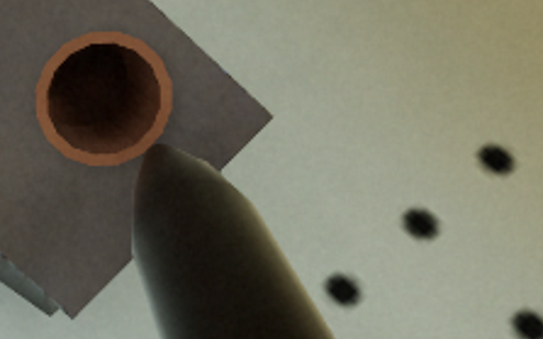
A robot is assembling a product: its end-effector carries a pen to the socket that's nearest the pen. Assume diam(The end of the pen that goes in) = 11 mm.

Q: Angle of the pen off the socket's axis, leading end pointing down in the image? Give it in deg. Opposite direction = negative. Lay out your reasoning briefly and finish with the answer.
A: Leading end at [159, 157]
30 mm back along its center line: [231, 310]
If it were straight, that would be at [245, 232]
The difference has a component of 80.4 px down in the image
At about 12.84 px/mm, that's 80.4 / 12.84 = 6.3 mm
Its rear end leans asin(6.3 / 30) = 12° that way, so its leading end points up in the image
So: -12
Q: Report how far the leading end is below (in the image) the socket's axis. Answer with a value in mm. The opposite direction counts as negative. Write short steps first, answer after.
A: Leading end at [159, 157], socket at [103, 99]
Gap along the axis ≈ 17.7 mm
Pushed straight in, it lands at [127, 129]
Its miss has a component of 30.2 px down in the image
Scale that way ≈ 8.46 px/mm
Offset = 30.2 / 8.46 = 3.6 mm
So: 3.6
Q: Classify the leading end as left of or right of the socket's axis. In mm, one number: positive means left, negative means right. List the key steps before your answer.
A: Leading end at [159, 157], socket at [103, 99]
Gap along the axis ≈ 17.7 mm
Pushed straight in, it lands at [127, 129]
Its miss has a component of 25.2 px right
Scale that way ≈ 8.6 px/mm
Offset = 25.2 / 8.6 = 2.9 mm
So: -2.9
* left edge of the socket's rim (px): [46, 99]
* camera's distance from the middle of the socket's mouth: 13.0 cm
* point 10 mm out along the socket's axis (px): [118, 111]
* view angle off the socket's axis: 12 degrees
